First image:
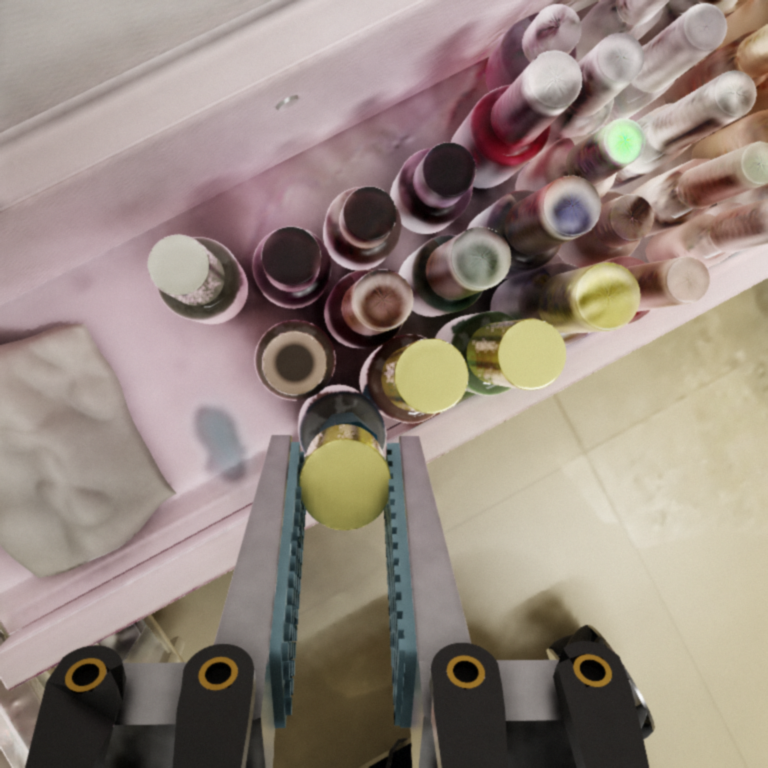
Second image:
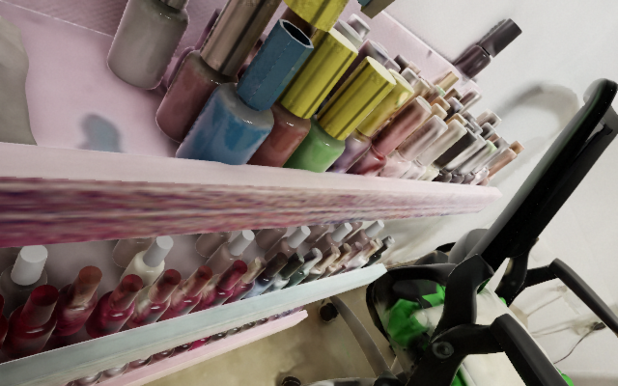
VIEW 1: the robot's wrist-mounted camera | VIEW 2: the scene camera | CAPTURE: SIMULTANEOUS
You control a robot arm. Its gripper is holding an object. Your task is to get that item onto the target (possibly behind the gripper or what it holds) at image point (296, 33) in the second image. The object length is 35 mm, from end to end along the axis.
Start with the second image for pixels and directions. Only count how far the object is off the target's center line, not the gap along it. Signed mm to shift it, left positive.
-2 mm

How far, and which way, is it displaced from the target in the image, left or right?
2 mm left

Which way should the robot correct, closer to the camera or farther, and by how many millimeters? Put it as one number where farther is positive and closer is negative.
+3 mm

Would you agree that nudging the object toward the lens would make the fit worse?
Yes

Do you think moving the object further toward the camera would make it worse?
Yes

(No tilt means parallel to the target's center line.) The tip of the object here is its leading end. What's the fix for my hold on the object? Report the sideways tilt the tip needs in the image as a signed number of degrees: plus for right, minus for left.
-3°
